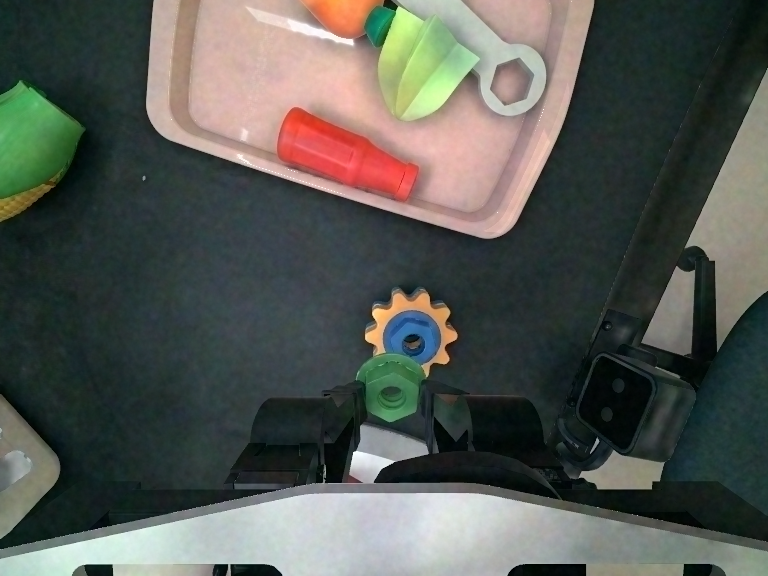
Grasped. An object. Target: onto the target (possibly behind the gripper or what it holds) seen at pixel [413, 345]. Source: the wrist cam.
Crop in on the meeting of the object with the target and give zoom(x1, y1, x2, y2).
zoom(280, 270, 460, 450)
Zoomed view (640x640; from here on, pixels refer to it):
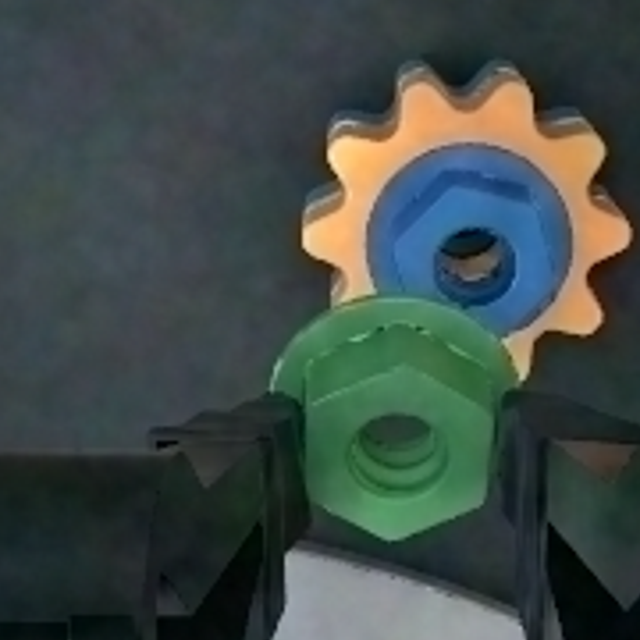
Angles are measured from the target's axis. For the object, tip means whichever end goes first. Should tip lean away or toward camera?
away
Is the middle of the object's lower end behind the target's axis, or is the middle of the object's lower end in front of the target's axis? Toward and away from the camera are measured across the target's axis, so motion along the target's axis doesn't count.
Behind
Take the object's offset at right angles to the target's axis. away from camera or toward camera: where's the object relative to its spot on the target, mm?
away from camera, 6.4 mm
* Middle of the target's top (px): [474, 267]
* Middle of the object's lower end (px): [395, 400]
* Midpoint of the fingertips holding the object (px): [403, 445]
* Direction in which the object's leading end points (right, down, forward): [-0.01, -0.35, 0.94]
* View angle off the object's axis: 34°
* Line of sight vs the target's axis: 19°
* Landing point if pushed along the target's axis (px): [389, 321]
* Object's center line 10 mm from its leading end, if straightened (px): [397, 433]
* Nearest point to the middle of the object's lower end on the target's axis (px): [494, 339]
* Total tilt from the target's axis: 10°
